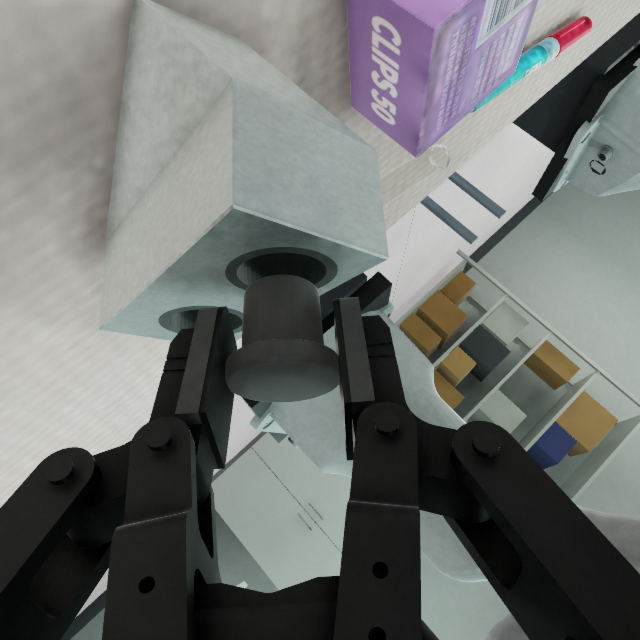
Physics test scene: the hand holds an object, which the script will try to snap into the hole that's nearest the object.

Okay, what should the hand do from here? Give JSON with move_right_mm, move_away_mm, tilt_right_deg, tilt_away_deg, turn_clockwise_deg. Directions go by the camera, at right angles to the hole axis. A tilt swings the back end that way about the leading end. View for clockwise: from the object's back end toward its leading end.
{"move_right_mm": 0.3, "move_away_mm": 0.2, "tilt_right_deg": 0, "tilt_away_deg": 9, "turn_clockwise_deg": 0}
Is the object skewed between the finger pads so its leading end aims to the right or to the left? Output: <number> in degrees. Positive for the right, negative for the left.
0
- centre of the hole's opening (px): (281, 273)
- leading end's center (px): (281, 293)
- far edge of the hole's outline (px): (282, 291)
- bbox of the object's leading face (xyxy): [244, 272, 318, 311]
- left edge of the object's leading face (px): (244, 294)
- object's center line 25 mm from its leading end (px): (283, 374)
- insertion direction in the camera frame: [-0.06, -0.94, 0.34]
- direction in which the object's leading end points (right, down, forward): [-0.06, -0.87, 0.48]
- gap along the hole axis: 6 mm
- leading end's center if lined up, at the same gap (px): (282, 293)
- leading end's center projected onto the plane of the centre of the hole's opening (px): (281, 273)
